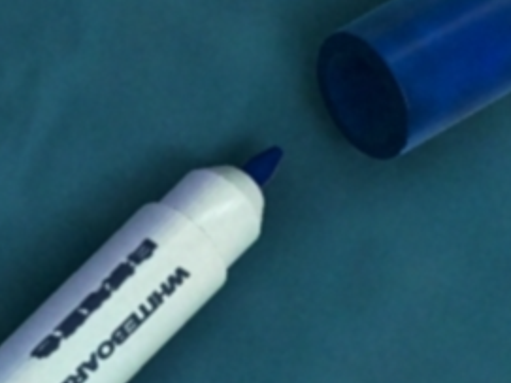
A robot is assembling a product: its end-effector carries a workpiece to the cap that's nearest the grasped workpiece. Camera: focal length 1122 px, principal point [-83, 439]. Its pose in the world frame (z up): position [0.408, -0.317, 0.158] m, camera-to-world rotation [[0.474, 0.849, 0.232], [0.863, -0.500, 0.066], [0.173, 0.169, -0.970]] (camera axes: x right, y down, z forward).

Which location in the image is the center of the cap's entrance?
[359, 98]
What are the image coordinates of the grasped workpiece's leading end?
[277, 150]
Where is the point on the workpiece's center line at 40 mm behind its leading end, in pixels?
[85, 342]
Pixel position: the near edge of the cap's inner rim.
[384, 84]
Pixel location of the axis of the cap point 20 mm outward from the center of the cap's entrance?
[236, 168]
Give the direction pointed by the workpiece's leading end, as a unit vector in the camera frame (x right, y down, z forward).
[0.71, -0.69, 0.15]
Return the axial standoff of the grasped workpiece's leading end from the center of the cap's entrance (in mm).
11.4 mm
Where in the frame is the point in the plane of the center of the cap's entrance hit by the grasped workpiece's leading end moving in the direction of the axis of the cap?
[345, 112]
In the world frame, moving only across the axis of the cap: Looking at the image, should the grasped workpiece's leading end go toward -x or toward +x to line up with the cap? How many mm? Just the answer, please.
-x, 1.5 mm
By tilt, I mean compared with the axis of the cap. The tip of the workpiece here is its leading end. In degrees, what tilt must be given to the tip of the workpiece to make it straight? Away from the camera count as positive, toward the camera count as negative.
-7°
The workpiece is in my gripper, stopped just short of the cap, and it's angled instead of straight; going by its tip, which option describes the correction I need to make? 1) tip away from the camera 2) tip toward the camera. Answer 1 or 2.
2
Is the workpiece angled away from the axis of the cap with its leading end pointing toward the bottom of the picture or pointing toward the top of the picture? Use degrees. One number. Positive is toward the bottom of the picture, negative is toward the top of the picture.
-14
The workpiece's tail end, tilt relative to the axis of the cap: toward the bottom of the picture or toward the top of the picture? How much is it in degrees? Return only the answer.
down, 14 degrees
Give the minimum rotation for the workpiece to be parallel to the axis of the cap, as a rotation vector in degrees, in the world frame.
[9, 0, -13]
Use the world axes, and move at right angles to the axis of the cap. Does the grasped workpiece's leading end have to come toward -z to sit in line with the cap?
no
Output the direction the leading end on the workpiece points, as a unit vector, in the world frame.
[-0.22, 0.97, -0.15]
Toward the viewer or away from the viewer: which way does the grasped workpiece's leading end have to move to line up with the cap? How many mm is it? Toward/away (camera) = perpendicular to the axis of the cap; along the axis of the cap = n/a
toward, 4.9 mm
